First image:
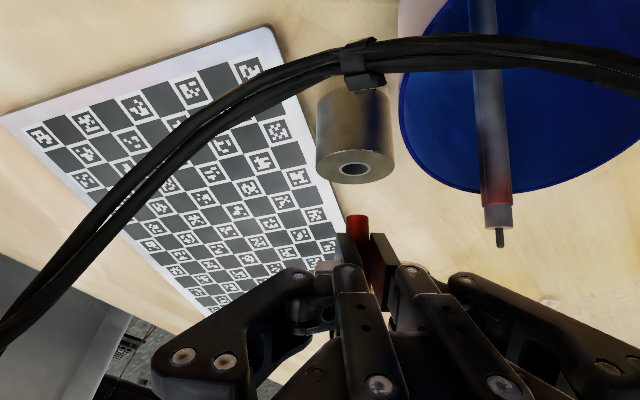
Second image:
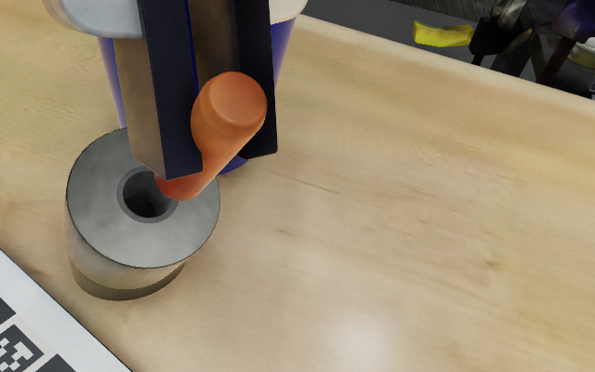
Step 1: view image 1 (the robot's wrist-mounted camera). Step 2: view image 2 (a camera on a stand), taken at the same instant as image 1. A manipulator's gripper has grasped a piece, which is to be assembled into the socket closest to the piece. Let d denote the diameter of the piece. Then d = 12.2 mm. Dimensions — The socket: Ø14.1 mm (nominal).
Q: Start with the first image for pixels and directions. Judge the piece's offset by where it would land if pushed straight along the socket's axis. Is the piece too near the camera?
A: No
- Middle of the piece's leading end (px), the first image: (356, 217)
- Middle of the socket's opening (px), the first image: (354, 169)
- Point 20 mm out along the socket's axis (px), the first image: (355, 204)
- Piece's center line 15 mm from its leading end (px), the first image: (357, 245)
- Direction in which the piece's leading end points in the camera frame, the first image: [0.01, -0.94, 0.33]
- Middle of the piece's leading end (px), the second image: (179, 177)
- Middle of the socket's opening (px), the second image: (148, 194)
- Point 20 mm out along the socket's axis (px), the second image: (163, 169)
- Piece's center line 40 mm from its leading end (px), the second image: (234, 104)
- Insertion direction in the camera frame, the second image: [-0.43, 0.32, 0.84]
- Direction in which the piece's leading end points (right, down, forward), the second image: [-0.44, 0.31, 0.84]
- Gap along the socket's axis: 26 mm
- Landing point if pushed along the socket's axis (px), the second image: (158, 207)
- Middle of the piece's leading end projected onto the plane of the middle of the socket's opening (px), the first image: (355, 173)

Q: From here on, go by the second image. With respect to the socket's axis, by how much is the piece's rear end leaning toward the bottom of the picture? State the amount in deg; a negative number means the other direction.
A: 0.9
